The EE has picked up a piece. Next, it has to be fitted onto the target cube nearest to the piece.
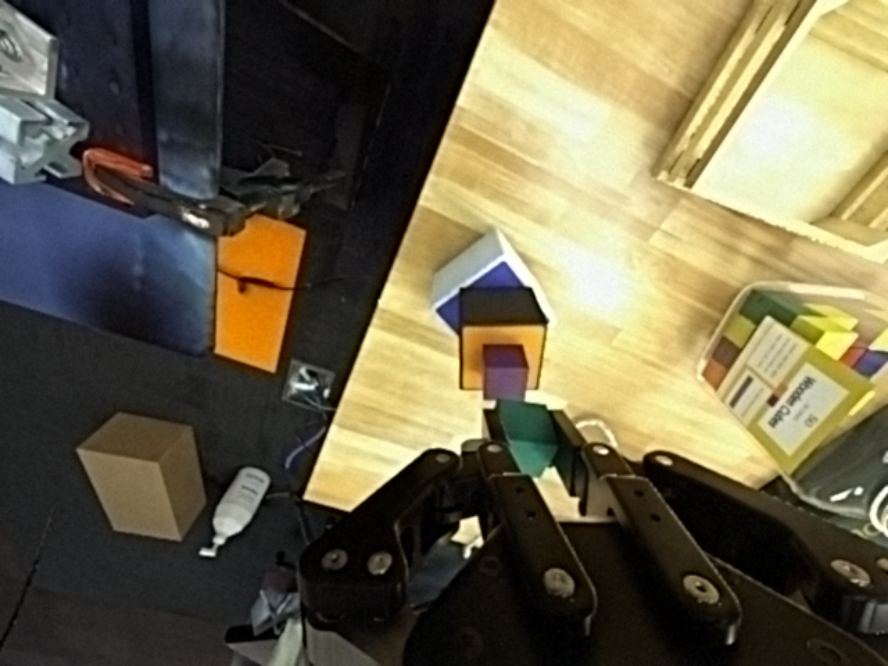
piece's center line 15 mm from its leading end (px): [519, 441]
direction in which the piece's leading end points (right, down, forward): [0.03, -0.57, 0.82]
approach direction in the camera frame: [0.04, -0.53, 0.85]
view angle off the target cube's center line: 41°
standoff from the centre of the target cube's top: 27 mm
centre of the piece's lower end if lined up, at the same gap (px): [512, 420]
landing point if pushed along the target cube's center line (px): [508, 382]

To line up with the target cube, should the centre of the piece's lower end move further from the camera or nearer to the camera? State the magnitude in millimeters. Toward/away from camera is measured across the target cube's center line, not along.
2 mm further

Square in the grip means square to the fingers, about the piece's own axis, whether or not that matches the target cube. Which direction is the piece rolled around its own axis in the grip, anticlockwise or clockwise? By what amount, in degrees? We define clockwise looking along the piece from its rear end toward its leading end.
10° clockwise

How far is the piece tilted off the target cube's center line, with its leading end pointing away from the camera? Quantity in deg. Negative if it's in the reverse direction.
-3

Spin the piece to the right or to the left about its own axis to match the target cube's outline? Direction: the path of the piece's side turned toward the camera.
left

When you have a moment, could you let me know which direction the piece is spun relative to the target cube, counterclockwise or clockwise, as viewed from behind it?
Clockwise

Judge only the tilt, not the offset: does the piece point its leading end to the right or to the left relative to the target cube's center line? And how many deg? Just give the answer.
1° right

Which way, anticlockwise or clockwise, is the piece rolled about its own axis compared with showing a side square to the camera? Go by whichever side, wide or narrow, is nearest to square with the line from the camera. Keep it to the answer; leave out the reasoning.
clockwise

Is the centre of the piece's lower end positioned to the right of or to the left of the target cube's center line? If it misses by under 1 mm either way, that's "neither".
right
